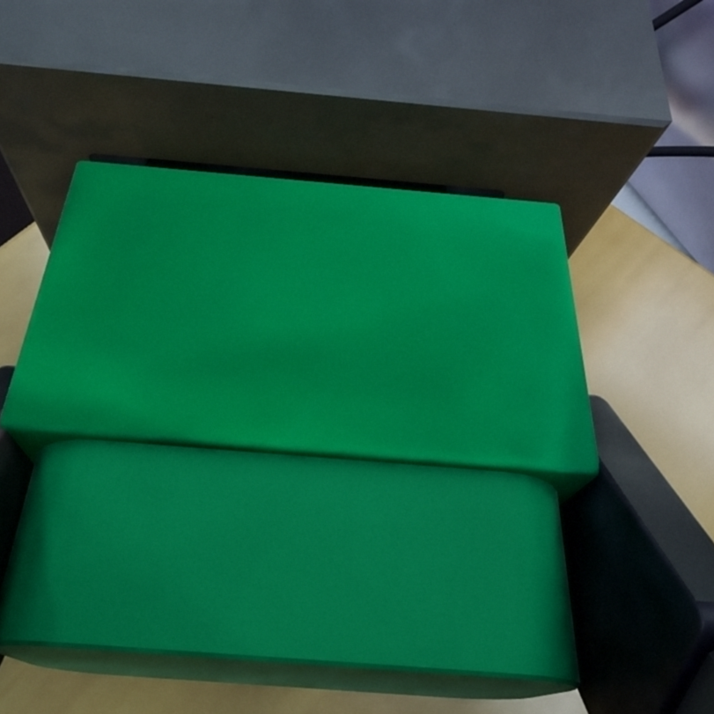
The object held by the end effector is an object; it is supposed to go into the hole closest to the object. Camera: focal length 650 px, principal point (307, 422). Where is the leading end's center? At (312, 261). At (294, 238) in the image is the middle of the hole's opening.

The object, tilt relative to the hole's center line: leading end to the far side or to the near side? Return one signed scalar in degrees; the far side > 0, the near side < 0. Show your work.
If it were straight, the object would be seen about 55° from end-on
It's seen about 50° from end-on
Its tail end leans 55 - 50 = 5° to the near side, so its leading end points to the far side
Final answer: 5

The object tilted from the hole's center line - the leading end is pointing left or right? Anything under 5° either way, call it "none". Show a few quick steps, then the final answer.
Leading end at (312, 261)
50 mm back along its center line: (289, 601)
If it were straight, that would be at (294, 607)
The difference has a component of 5.8 px left
At about 8.43 px/mm, that's 5.8 / 8.43 = 0.7 mm
Its tail end leans asin(0.7 / 50) = 1° that way, so its leading end points right
Final answer: none

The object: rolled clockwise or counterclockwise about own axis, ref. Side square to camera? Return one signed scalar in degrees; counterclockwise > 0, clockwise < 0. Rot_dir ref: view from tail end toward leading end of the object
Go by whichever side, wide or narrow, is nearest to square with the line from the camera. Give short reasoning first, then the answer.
Across its leading end, its midline runs from (101, 243) to (520, 279)
Square to the camera, that would run from (103, 246) to (521, 276)
So it's rolled about 1° clockwise
Final answer: -1

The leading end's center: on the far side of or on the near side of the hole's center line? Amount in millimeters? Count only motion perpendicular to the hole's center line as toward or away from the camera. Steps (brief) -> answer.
Leading end at (312, 261), hole at (294, 238)
Gap along the axis ≈ 14.3 mm
Pushed straight in, it lands at (317, 185)
Its miss has a component of 54.4 px to the near side
Scale that way ≈ 3.95 px/mm
Offset = 54.4 / 3.95 = 13.8 mm
Final answer: 13.8 mm to the near side

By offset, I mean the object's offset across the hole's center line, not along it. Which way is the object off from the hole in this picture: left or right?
right

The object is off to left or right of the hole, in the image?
Right

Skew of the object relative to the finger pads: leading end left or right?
Right

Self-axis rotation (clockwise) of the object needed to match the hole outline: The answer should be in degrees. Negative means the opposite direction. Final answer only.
1

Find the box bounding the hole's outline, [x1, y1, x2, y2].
[87, 152, 507, 302]

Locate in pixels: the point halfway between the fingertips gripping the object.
(297, 435)

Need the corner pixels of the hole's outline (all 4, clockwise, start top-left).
(87, 152), (507, 190), (449, 302), (127, 276)

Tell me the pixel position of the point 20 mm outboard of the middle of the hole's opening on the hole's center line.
(288, 338)

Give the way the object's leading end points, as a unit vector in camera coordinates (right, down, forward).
[0.06, -0.89, 0.45]
